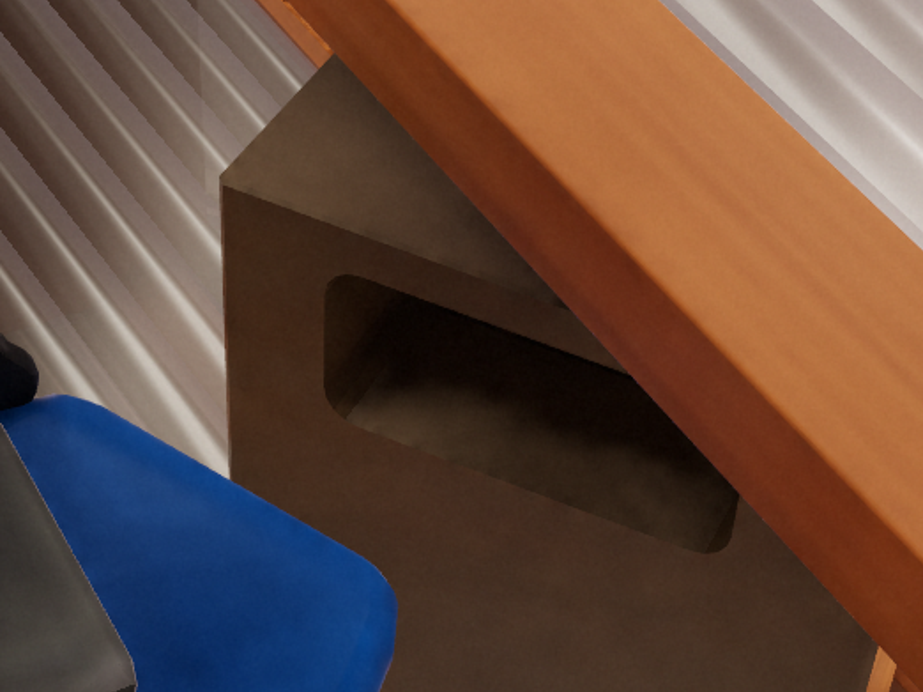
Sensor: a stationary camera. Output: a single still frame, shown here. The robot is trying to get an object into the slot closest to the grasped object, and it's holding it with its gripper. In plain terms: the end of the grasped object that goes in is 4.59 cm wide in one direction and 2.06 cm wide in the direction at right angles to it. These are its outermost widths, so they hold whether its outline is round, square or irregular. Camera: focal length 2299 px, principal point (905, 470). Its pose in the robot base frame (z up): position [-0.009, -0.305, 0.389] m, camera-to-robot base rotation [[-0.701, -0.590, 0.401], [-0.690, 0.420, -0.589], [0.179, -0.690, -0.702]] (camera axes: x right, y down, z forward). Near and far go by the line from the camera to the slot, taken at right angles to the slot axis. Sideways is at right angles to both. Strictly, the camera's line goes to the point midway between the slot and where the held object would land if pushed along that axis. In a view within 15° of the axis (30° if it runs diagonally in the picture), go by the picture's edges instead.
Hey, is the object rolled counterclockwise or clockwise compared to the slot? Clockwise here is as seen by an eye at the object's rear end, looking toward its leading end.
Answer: clockwise
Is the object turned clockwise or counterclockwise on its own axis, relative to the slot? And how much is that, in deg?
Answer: clockwise, 13°
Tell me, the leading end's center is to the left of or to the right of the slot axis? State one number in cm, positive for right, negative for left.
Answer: -1.79
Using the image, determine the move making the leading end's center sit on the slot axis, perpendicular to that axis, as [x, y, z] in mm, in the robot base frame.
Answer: [-14.5, -7.3, -7.5]
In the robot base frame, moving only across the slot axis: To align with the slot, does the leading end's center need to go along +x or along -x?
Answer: -x
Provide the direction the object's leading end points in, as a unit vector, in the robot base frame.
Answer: [0.42, -0.91, -0.04]
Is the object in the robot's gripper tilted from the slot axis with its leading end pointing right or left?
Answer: right
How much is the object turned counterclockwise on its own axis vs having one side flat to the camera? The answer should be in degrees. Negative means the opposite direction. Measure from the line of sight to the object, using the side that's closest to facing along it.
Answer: 14
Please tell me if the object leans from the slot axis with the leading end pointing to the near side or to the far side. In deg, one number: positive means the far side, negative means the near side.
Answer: 1
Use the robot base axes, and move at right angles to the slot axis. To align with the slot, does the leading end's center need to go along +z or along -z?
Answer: -z
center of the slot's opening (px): (529, 417)
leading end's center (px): (218, 531)
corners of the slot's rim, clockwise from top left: (324, 263), (754, 420), (726, 564), (323, 414)
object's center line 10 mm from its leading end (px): (157, 601)
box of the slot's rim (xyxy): [323, 263, 754, 564]
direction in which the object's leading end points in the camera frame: [0.32, -0.61, 0.73]
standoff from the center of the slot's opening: 3.41 cm
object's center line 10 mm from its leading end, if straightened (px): (160, 605)
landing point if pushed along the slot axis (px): (389, 312)
